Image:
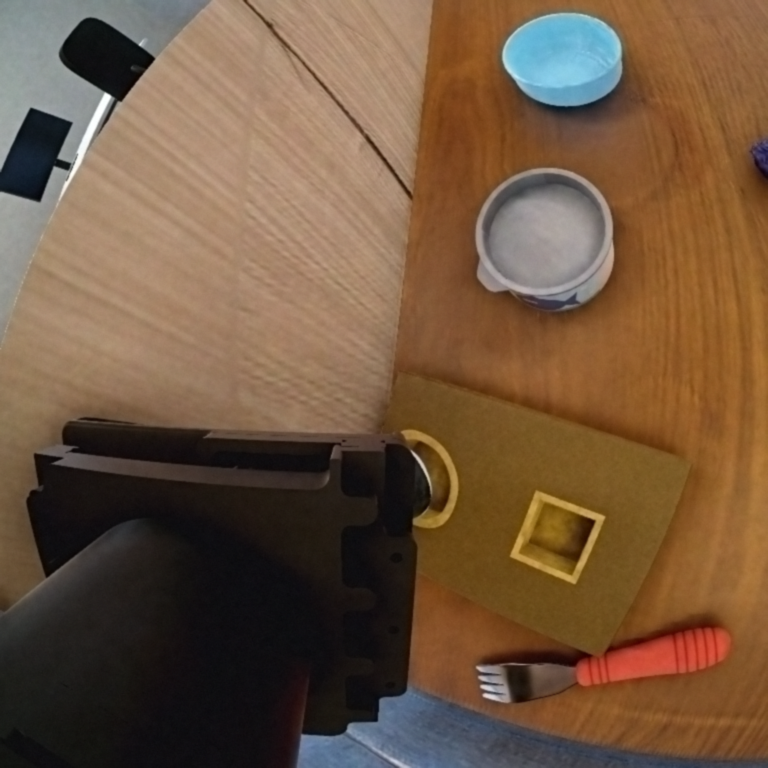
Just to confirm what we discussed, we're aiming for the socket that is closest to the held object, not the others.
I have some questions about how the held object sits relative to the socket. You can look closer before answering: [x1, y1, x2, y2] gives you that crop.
[340, 390, 500, 550]
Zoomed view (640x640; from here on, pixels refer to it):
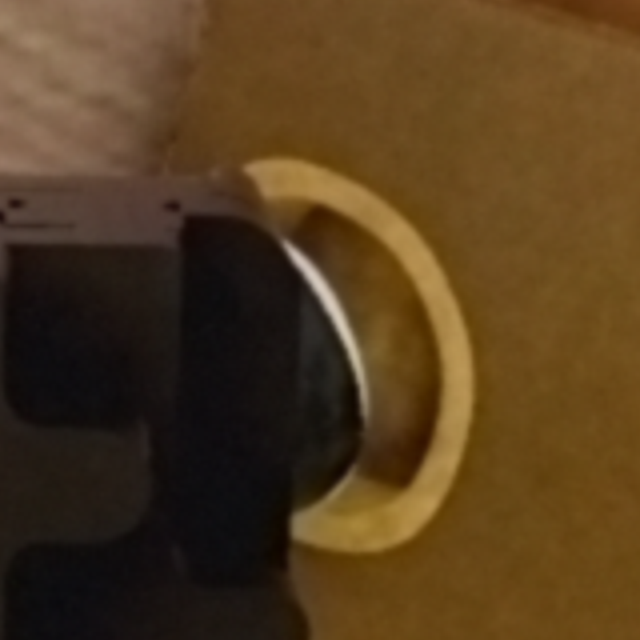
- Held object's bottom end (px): [282, 359]
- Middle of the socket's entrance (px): [314, 355]
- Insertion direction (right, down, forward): [0.56, 0.10, 0.82]
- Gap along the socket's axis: 7.2 mm
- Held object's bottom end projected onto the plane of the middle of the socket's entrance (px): [311, 353]
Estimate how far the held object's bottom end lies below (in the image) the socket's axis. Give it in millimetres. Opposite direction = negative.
-0.3
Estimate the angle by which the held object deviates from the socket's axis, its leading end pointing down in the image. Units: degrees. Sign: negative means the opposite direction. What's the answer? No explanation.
-2
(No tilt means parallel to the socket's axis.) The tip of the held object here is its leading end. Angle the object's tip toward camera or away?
away
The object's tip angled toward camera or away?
toward
